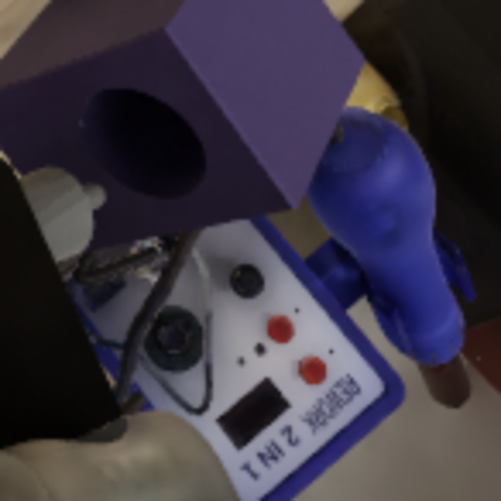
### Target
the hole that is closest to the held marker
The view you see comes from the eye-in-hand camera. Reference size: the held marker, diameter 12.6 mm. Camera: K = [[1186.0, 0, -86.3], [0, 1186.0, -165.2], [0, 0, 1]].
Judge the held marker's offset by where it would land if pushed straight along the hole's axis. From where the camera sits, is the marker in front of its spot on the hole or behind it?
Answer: behind
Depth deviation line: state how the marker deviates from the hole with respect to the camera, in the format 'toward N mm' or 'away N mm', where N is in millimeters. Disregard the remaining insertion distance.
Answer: away 1 mm
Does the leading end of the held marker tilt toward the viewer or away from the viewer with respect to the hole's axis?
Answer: away
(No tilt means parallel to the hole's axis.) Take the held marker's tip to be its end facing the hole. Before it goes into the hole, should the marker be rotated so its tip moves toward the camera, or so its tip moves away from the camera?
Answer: It should be rotated so its tip moves toward the camera.
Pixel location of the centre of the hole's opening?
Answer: [141, 143]
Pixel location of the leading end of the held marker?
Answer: [100, 192]
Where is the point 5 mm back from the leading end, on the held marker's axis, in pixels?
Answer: [70, 205]
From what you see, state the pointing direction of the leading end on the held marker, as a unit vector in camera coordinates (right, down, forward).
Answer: [0.77, -0.09, 0.64]
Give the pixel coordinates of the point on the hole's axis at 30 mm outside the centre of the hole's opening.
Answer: [19, 333]
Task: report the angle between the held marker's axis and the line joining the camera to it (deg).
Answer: 46 degrees
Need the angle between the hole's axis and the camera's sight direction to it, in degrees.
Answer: 48 degrees
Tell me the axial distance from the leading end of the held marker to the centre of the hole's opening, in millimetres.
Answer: 9 mm
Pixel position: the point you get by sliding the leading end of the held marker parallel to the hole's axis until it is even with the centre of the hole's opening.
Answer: [132, 144]
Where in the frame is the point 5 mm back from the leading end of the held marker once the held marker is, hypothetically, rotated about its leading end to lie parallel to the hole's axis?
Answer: [81, 222]
